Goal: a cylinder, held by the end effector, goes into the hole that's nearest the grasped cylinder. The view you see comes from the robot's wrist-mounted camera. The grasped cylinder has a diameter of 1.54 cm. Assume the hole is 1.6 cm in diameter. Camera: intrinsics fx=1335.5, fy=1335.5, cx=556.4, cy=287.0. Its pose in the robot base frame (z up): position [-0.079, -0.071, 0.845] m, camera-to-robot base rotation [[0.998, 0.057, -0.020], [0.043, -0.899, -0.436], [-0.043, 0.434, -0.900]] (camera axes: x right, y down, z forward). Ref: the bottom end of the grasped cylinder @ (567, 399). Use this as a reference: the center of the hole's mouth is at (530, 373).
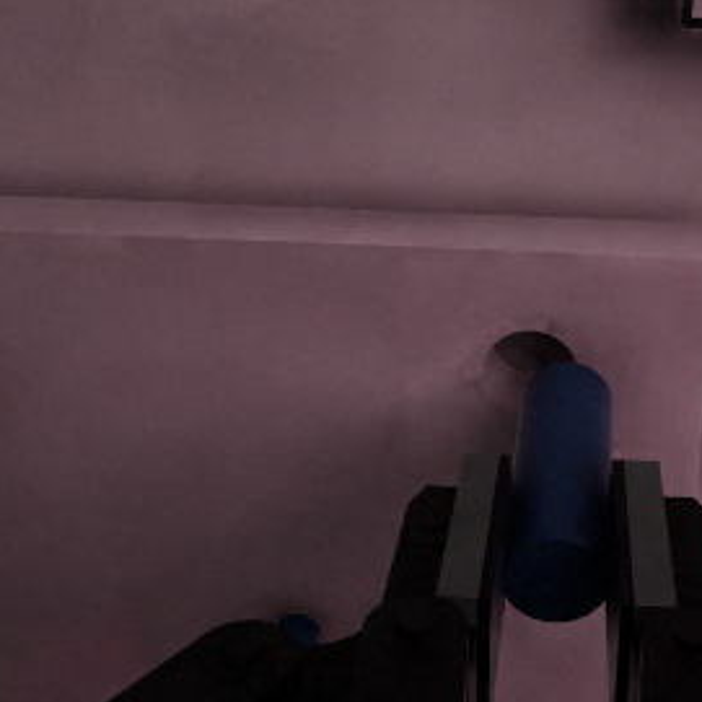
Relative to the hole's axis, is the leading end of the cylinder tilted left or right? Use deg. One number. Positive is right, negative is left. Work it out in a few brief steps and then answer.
Leading end at (567, 399)
30 mm back along its center line: (560, 501)
If it were straight, that would be at (560, 502)
The difference has a component of 0.3 px right
At about 6.73 px/mm, that's 0.3 / 6.73 = 0.0 mm
Its tail end leans asin(0.0 / 30) = 0° that way
=> 0

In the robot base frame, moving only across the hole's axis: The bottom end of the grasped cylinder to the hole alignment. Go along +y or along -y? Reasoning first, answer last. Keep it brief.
Move right ≈ -6.7 mm, along [1.00, -0.04, 0.00]
Move farther from the camera ≈ -1.4 mm, along [-0.04, -1.00, 0.00]
y: -6.7 × -0.04 + -1.4 × -1.0 = 1.7 mm
=> +y

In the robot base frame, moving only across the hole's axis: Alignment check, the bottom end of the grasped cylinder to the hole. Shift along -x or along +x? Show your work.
Move right ≈ -6.7 mm, along [1.00, -0.04, 0.00]
Move farther from the camera ≈ -1.4 mm, along [-0.04, -1.00, 0.00]
x: -6.7 × 1.0 + -1.4 × -0.04 = -6.6 mm
=> -x

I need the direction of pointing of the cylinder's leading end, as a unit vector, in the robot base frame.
[0.00, -0.01, -1.00]

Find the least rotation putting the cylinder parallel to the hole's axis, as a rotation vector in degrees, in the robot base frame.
[0, 0, 0]

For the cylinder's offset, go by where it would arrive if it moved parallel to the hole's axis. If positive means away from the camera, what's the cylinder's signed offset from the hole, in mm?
+1.4 mm

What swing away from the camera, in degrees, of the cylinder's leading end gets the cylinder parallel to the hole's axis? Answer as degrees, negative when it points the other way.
0
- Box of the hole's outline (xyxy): [484, 332, 577, 413]
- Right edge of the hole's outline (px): (577, 378)
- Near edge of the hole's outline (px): (533, 331)
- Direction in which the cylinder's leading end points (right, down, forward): [0.04, -0.43, 0.90]
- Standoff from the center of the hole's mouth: 5.3 mm
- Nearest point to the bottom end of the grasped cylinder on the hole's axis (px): (528, 389)
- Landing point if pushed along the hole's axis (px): (568, 384)
